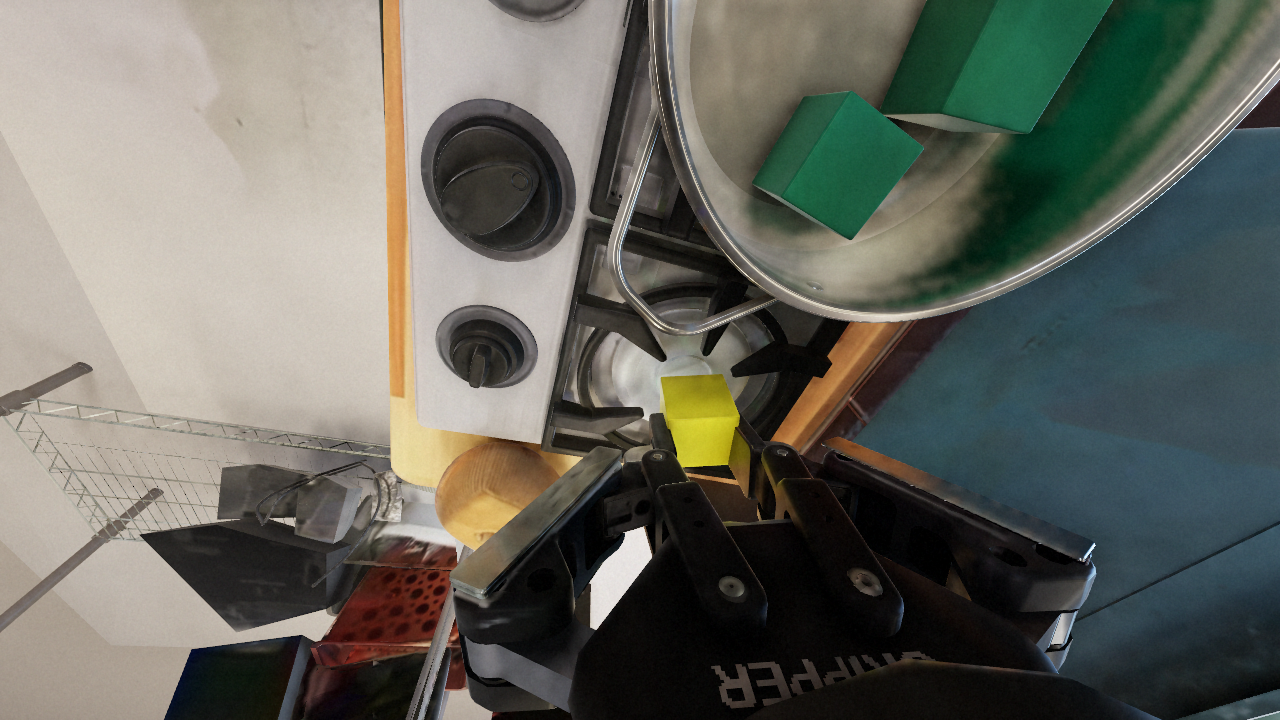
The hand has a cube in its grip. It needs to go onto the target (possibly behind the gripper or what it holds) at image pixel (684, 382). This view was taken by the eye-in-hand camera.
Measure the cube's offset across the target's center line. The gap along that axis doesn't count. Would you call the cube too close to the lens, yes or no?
Yes
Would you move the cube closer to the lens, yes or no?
No
